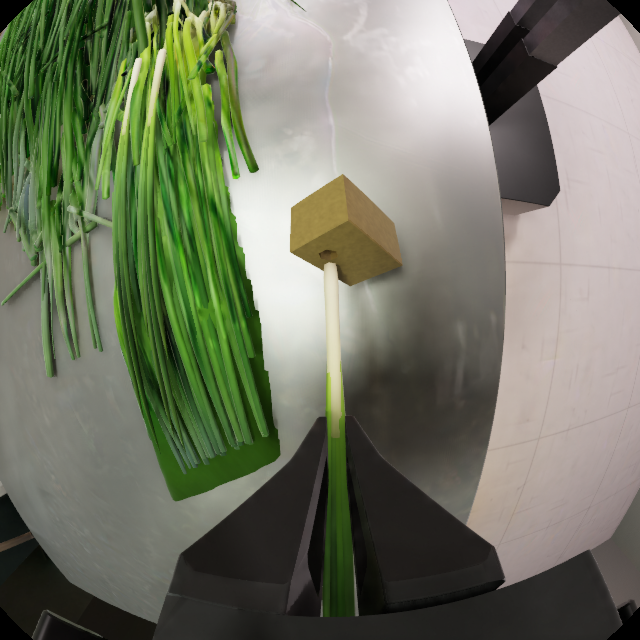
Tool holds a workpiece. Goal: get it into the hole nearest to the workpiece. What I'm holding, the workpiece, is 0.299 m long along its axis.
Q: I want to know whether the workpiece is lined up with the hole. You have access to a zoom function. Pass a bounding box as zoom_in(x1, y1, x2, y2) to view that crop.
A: zoom_in(280, 230, 380, 330)
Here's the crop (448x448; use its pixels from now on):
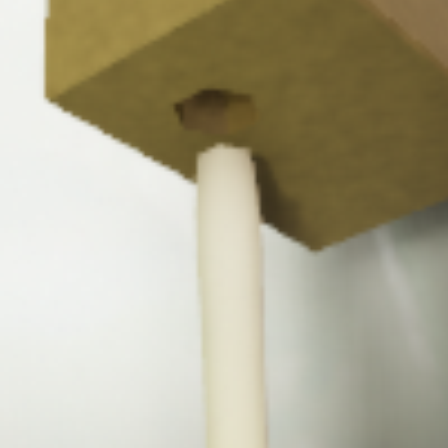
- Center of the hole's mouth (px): (217, 112)
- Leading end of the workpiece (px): (225, 150)
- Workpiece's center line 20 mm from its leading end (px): (232, 324)
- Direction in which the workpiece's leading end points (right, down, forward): [-0.02, -0.93, 0.38]
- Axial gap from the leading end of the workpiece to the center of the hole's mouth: 1 mm
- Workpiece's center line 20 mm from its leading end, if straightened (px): (234, 325)
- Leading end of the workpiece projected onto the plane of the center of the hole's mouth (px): (224, 142)
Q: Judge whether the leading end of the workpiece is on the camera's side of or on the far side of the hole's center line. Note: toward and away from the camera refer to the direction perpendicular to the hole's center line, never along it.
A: Far side
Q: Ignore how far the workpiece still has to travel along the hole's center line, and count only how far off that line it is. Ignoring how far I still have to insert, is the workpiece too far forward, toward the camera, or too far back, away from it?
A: It's too far back.
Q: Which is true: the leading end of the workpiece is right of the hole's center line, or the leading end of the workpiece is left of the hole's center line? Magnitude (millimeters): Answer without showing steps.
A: Right, 1 mm
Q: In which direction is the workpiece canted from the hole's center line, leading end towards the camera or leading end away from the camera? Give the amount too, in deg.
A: Away, 1°
